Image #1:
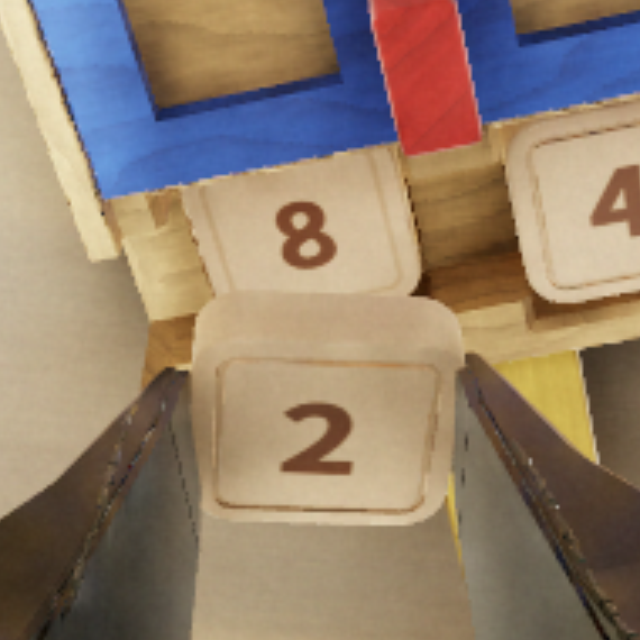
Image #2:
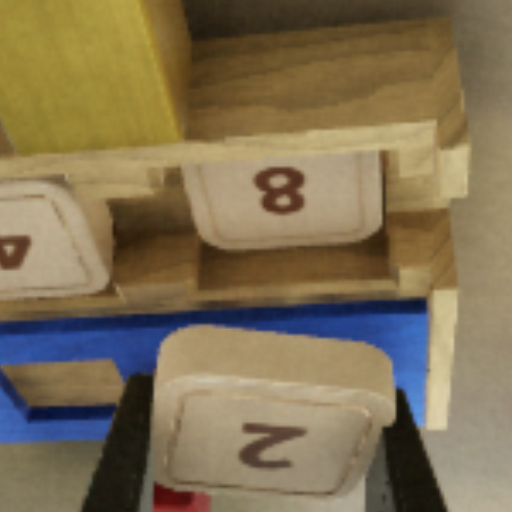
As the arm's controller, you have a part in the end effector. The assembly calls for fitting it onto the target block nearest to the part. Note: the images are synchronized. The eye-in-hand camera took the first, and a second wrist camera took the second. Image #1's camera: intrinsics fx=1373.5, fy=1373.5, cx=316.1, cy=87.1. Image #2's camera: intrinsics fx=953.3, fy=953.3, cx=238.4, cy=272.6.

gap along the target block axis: 31.7 mm
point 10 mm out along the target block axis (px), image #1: [302, 280]
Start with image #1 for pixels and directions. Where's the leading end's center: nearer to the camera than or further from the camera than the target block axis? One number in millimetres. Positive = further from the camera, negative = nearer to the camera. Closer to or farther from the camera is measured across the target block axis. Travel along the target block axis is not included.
-1.8
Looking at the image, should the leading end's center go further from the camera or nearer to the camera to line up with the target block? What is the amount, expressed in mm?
1.8 mm further
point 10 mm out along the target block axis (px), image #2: [283, 248]
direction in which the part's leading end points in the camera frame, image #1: [-0.02, -0.56, 0.83]
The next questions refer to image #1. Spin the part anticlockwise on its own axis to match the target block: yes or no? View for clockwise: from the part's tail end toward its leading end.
yes
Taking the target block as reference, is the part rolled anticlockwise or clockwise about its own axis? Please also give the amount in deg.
17 degrees clockwise
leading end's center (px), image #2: [264, 395]
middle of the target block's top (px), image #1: [302, 234]
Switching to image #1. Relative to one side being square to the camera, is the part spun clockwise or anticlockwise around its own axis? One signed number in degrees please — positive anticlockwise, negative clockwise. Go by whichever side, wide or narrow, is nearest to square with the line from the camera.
-5
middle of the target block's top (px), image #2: [282, 192]
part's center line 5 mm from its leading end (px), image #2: [264, 429]
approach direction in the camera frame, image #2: [0.02, -0.83, 0.56]
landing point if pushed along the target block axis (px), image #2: [265, 199]
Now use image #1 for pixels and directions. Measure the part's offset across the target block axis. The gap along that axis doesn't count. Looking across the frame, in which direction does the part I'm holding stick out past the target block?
To the right.
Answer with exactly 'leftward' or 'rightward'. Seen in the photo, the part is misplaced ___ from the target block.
rightward
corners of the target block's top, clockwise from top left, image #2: [166, 133], [379, 115], [384, 242], [203, 254]
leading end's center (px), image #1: [322, 386]
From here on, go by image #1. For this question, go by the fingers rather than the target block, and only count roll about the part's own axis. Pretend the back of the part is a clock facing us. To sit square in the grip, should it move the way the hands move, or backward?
It should move backward, 6°.
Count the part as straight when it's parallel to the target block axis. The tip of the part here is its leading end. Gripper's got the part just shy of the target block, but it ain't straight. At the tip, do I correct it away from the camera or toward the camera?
Away
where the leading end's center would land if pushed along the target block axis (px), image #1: [320, 222]
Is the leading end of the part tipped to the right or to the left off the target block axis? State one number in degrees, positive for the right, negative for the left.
0
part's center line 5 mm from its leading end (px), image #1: [323, 420]
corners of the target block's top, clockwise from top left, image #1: [167, 165], [387, 120], [430, 299], [225, 338]
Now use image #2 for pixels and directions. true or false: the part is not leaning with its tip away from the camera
false
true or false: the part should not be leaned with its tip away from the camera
true
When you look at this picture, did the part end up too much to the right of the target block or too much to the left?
left
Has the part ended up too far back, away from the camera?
Yes
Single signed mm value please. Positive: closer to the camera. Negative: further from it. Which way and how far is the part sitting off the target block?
-1.6
